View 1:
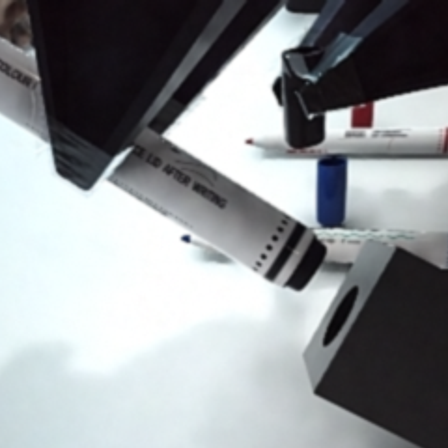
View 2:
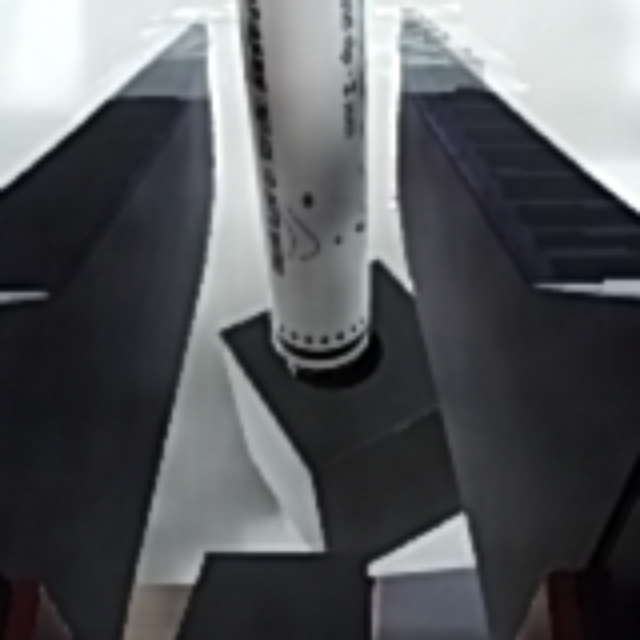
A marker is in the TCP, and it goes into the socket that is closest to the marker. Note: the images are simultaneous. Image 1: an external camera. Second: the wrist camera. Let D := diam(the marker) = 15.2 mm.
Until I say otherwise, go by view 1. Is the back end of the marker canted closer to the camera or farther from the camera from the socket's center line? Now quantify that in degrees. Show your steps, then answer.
If it were straight, the marker would be seen about 83° from end-on
It's seen about 84° from end-on
Its back end leans 84 - 83 = 1° farther from the camera, so its leading end points closer to the camera
Final answer: farther, 1°
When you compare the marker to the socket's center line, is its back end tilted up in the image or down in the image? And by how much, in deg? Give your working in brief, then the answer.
Leading end at (313, 270)
50 mm back along its center line: (129, 156)
If it were straight, that would be at (120, 172)
The difference has a component of 18.4 px up in the image
At about 4.47 px/mm, that's 18.4 / 4.47 = 4.1 mm
Its back end leans asin(4.1 / 50) = 5° that way, so its leading end points down in the image
Final answer: up, 5°
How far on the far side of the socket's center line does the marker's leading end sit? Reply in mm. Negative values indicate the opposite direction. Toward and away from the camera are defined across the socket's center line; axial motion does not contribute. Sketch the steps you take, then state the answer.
View 1: leading end at (313, 270), socket at (340, 316)
View 2: leading end at (322, 348), socket at (335, 353)
Let g be the gap along the axis, d the offset away from view 1's camera, and s the offset downward in view 1
s ≈ -6.7 mm
In view 1 it looks 10.3 mm out along the axis: 0.98 g + 0.2 d = 10.3
In view 2 it looks -2.1 mm across the axis (right is positive): 0.88 d - 0.47 s = -2.1
Solving: g = 11.7 mm, d = -6.0 mm
Final answer: -6.0
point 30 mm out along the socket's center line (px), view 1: (231, 261)
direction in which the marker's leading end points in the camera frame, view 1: [0.85, 0.52, 0.05]
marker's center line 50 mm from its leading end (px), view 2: (307, 105)
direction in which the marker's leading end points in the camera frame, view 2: [0.07, 0.78, 0.62]
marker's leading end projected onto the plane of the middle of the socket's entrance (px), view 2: (328, 392)
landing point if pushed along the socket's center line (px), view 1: (358, 293)
